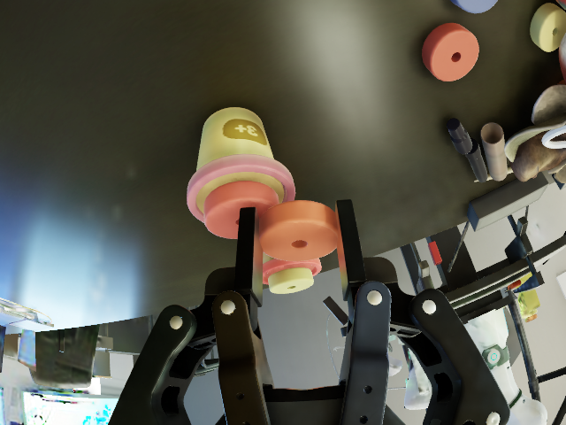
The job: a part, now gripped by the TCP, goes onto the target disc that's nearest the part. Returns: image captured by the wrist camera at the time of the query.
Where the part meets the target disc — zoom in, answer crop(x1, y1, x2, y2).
crop(200, 80, 470, 350)
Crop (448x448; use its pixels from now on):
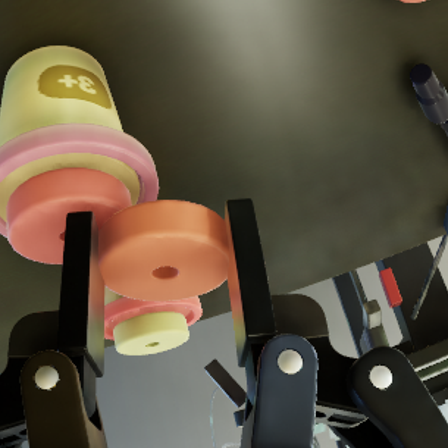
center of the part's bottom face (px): [163, 238]
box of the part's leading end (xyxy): [96, 197, 229, 271]
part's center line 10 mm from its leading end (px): [165, 270]
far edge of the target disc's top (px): [81, 264]
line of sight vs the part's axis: 57 deg
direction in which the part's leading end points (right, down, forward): [-0.01, -0.82, 0.58]
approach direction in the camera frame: [-0.17, -0.84, 0.51]
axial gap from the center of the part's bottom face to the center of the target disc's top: 6.0 mm
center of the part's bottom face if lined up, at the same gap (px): [74, 255]
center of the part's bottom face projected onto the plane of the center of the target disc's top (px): [159, 220]

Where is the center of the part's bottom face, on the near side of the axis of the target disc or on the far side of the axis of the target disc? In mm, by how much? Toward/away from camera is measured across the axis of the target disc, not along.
near side, 0.7 mm

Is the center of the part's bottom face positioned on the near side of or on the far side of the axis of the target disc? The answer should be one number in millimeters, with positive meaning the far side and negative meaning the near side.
-0.7

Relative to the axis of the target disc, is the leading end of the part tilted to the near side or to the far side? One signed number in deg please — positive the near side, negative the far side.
-5

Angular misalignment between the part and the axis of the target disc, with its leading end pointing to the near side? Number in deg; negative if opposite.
-5

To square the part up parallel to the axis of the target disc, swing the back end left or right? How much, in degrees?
right, 9 deg
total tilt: 10 deg
